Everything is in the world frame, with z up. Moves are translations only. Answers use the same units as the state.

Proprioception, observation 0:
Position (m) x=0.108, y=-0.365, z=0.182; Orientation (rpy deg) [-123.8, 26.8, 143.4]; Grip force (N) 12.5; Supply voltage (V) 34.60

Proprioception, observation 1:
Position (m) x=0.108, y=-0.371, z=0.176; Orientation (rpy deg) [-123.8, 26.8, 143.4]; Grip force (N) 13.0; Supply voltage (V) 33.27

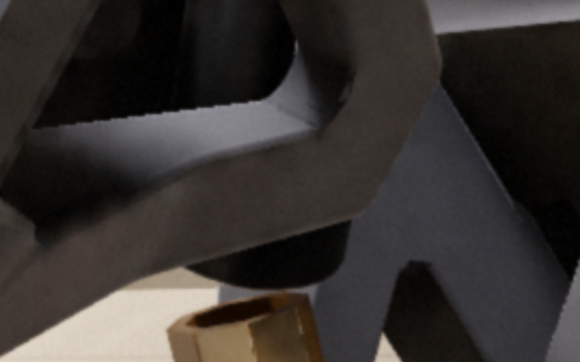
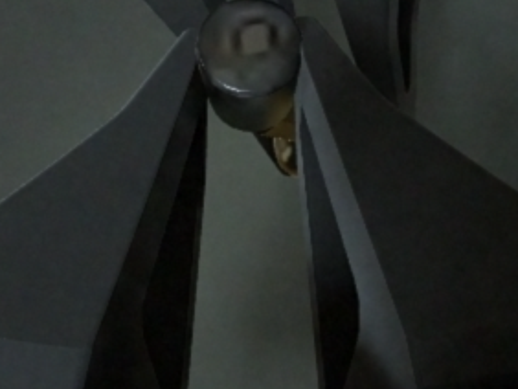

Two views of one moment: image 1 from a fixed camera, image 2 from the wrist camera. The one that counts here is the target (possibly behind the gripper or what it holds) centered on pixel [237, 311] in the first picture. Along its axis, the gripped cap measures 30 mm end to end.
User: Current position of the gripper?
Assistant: x=0.108, y=-0.371, z=0.176
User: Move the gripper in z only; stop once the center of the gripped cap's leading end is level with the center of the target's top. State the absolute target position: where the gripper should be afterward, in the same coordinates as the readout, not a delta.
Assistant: x=0.108, y=-0.371, z=0.171
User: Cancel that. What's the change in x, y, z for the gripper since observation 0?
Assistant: x=0.000, y=-0.006, z=-0.006
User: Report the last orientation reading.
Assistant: [-123.8, 26.8, 143.4]
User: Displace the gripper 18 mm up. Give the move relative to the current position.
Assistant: x=0.000, y=0.000, z=0.018
